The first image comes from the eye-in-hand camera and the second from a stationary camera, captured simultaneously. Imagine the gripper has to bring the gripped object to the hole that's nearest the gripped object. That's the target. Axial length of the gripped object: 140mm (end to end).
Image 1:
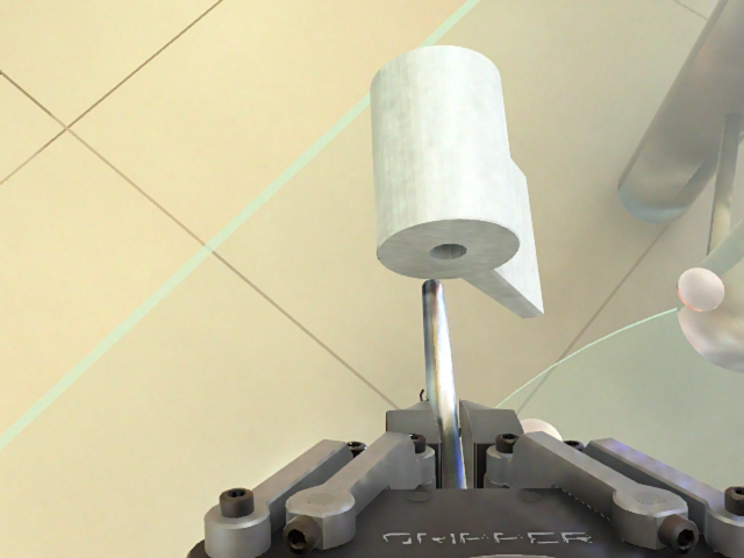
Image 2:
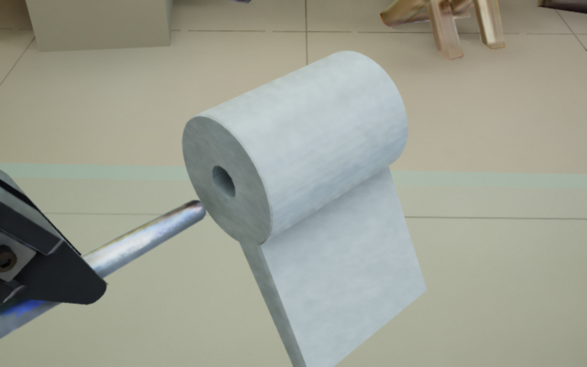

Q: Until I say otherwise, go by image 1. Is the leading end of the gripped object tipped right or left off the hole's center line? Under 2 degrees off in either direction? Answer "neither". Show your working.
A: Leading end at [432, 281]
50 mm back along its center line: [444, 437]
If it were straight, that would be at [443, 438]
The difference has a component of 0.7 px right
At about 3.42 px/mm, that's 0.7 / 3.42 = 0.2 mm
Its tail end leans asin(0.2 / 50) = 0° that way
Answer: neither
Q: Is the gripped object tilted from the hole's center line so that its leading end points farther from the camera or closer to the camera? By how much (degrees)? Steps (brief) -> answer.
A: If it were straight, the gripped object would be seen about 67° from end-on
It's seen about 67° from end-on
Its tail end leans 67 - 67 = 0°
Answer: 0 degrees
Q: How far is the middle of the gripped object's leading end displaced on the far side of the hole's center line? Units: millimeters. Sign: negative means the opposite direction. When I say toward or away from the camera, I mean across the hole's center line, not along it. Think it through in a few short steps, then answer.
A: Image 1: leading end at [432, 281], hole at [448, 251]
Image 2: leading end at [202, 206], hole at [223, 182]
Let g be the gap along the axis, d the offset away from image 1's camera, and s the offset to the right in image 1
s ≈ -5.8 mm
In image 1 it looks 8.9 mm out along the axis: 0.91 g + 0.42 d + 0.01 s = 8.9
In image 2 it looks 3.6 mm across the axis (down is positive): 0.78 d + 0.63 s = 3.6
Solving: g = 5.6 mm, d = 9.3 mm
Answer: +9.3
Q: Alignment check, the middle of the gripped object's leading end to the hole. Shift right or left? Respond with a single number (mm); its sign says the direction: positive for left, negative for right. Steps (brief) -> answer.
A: Leading end at [432, 281], hole at [448, 251]
Gap along the axis ≈ 5.6 mm
Pushed straight in, it lands at [430, 265]
Its miss has a component of 18.3 px left
Scale that way ≈ 3.18 px/mm
Offset = 18.3 / 3.18 = 5.8 mm
Answer: -5.8
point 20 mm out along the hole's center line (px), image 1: [453, 312]
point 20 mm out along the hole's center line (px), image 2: [169, 211]
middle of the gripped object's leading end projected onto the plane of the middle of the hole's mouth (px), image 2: [216, 199]
